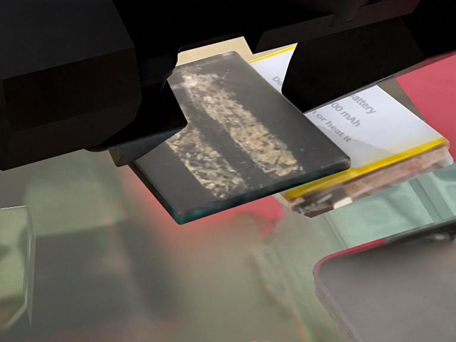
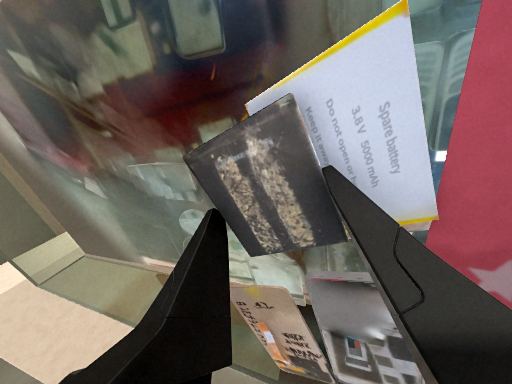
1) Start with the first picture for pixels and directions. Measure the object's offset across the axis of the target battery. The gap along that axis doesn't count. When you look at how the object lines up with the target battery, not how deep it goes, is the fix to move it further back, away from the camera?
Yes
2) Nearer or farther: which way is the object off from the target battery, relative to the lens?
Nearer
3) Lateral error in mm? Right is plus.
-31.5 mm
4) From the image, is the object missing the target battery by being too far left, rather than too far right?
Yes
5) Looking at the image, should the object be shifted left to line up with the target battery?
No
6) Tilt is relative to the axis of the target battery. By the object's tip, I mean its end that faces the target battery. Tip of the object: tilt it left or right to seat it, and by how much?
Right by 4°
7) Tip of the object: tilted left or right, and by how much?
Left by 4°
